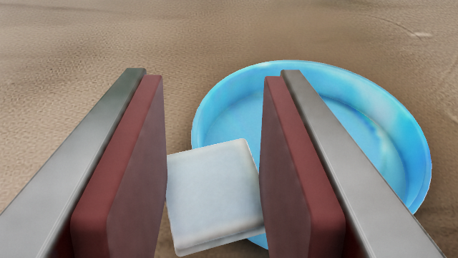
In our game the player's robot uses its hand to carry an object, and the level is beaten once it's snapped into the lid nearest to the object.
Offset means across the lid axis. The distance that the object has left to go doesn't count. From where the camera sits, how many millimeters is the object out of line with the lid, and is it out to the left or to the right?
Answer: 20 mm, to the left
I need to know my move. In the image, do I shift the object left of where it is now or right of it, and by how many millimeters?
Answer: Right of it, 20 mm
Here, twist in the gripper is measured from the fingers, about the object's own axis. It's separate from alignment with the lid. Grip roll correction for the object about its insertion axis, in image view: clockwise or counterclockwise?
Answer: clockwise
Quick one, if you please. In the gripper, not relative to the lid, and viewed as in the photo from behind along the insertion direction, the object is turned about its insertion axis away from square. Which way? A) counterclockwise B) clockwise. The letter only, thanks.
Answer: A
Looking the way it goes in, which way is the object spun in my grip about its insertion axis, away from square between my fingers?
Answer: Counterclockwise
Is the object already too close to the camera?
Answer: Yes
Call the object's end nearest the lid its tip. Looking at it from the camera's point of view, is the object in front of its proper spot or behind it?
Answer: front
